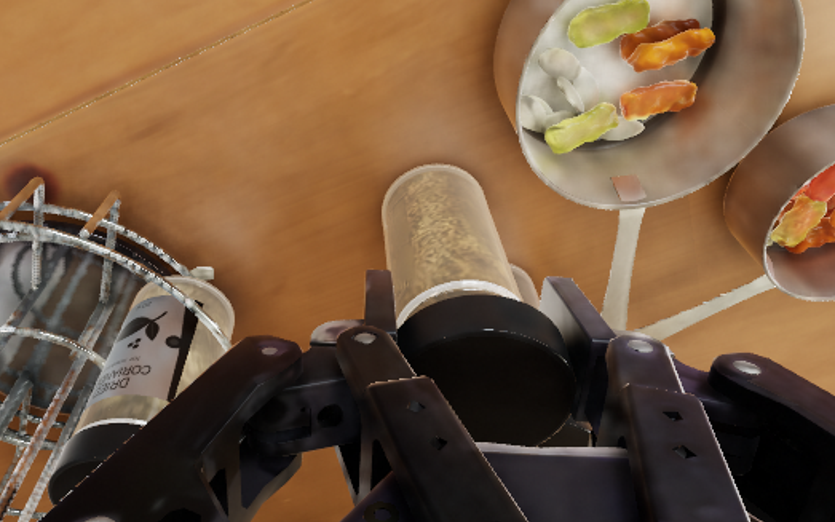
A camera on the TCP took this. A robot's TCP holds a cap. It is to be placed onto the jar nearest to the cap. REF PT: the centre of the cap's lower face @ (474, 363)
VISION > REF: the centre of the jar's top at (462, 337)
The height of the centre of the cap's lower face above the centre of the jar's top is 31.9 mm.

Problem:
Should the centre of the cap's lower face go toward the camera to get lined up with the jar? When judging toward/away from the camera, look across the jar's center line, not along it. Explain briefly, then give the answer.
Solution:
Leading end at (474, 363), jar at (462, 337)
Gap along the axis ≈ 31.9 mm
Pushed straight on, it lands at (455, 282)
Its miss has a component of 55.3 px toward the camera
Scale that way ≈ 2.44 px/mm
Offset = 55.3 / 2.44 = 22.7 mm
Final answer: no

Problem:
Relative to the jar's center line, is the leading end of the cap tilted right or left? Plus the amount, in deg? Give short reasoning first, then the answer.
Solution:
Leading end at (474, 363)
10 mm back along its center line: (478, 393)
If it were straight, that would be at (481, 394)
The difference has a component of 2.8 px left
At about 4.27 px/mm, that's 2.8 / 4.27 = 0.7 mm
Its tail end leans asin(0.7 / 10) = 4° that way, so its leading end points right
Final answer: right, 4 degrees

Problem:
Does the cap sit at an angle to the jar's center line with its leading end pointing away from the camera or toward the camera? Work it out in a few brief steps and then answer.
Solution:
Leading end at (474, 363)
10 mm back along its center line: (478, 393)
If it were straight, that would be at (481, 394)
The difference has a component of 1.1 px toward the camera
At about 2.79 px/mm, that's 1.1 / 2.79 = 0.4 mm
Its tail end leans asin(0.4 / 10) = 2° that way, so its leading end points away from the camera
Final answer: away
